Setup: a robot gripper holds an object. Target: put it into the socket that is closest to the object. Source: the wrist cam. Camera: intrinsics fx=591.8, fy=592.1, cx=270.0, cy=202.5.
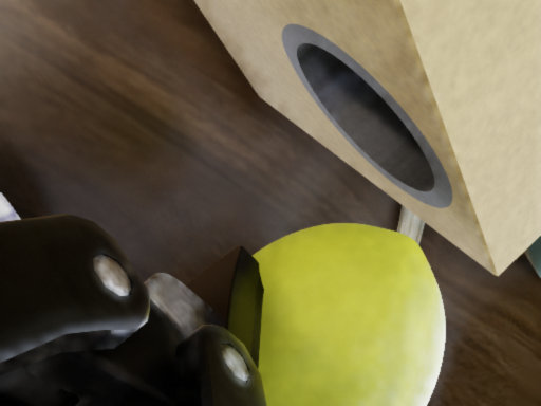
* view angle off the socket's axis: 75 deg
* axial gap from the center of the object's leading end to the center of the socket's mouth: 15.8 mm
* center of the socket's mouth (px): [362, 120]
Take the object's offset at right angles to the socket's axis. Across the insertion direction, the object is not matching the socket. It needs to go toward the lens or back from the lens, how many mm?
Back from the lens, 20.7 mm.
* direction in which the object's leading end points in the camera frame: [0.69, -0.70, 0.18]
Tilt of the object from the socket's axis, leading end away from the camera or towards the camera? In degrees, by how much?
away, 7 deg
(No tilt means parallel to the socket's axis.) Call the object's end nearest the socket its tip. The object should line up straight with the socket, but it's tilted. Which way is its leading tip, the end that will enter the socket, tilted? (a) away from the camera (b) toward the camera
a
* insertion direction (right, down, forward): [0.73, -0.68, 0.06]
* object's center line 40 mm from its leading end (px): [284, 384]
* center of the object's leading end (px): [413, 241]
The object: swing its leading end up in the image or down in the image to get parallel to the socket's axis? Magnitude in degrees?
down, 4 deg
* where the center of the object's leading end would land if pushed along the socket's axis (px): [467, 190]
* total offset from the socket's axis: 35.0 mm
